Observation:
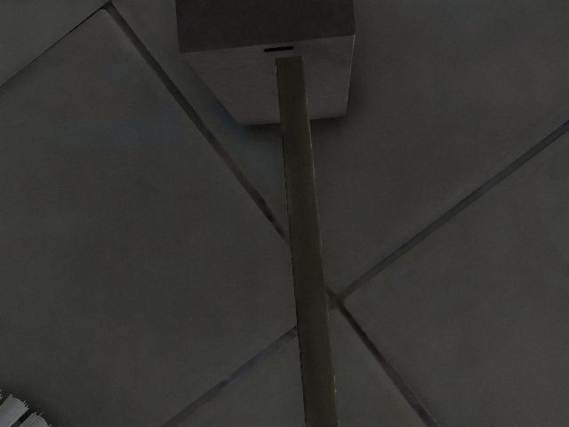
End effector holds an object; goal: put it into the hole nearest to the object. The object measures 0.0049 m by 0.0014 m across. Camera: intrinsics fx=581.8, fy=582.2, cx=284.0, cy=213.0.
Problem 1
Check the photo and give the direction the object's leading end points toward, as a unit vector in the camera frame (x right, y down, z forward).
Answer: [-0.08, -0.95, 0.29]
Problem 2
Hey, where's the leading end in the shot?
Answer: (289, 58)
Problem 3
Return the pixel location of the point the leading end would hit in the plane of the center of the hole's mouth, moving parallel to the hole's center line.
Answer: (287, 40)
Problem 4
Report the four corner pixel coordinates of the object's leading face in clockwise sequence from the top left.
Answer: (274, 58), (302, 55), (303, 59), (275, 62)
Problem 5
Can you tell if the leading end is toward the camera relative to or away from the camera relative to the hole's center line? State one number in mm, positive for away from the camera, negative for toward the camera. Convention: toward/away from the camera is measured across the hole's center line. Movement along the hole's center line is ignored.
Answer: -4.2
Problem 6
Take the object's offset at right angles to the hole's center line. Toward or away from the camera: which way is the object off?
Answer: Toward the camera
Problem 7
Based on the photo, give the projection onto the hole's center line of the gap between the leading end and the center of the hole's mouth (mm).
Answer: 3.3 mm
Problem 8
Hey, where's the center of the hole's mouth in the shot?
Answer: (278, 49)
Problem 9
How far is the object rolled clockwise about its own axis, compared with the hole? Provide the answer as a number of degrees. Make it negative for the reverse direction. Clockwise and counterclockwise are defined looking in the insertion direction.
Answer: +0.3
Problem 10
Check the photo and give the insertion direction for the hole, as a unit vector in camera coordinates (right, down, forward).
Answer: [-0.08, -1.00, 0.05]
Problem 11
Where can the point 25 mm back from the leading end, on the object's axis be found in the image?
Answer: (301, 194)
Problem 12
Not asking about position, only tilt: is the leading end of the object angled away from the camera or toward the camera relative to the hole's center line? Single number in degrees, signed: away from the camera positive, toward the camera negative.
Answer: +13.9
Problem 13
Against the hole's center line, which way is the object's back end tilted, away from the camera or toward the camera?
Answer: toward
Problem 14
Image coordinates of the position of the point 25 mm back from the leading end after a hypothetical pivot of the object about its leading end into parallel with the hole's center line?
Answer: (300, 201)
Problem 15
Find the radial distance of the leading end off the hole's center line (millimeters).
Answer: 4.6 mm
